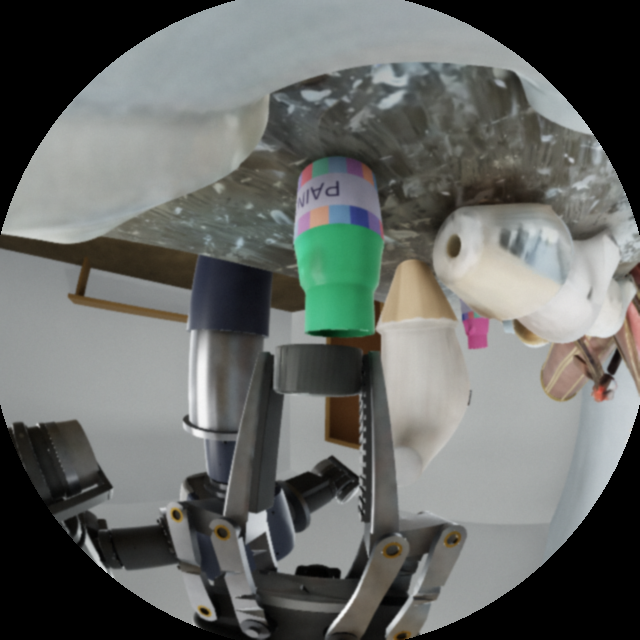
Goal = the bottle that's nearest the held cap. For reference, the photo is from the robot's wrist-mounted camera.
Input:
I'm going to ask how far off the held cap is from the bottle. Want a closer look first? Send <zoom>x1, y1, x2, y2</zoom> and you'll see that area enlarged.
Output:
<zoom>240, 260, 410, 430</zoom>
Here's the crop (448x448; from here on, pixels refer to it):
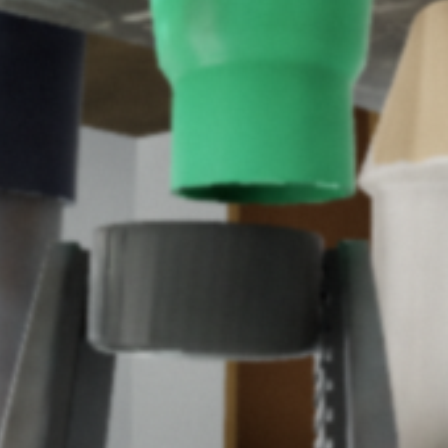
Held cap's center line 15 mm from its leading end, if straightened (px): (205, 335)
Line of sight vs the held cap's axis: 83°
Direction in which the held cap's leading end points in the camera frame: [0.03, -0.97, 0.25]
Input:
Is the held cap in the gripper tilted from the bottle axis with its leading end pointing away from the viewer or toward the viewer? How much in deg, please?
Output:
Away, 4°
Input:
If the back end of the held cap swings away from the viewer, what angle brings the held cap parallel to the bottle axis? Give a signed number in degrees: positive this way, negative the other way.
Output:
+4
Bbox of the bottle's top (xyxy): [170, 181, 356, 204]
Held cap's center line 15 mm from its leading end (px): (204, 336)
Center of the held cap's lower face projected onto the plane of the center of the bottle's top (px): (207, 195)
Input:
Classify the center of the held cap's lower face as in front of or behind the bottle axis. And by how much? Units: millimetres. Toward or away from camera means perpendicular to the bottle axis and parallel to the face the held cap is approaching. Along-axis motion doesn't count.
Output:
Hard to tell from this view: somewhere between 9.0 mm in front and 4.0 mm behind. A closer look or another angle would help.
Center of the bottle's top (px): (262, 194)
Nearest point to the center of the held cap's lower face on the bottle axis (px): (262, 238)
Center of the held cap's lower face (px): (207, 238)
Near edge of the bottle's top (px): (268, 181)
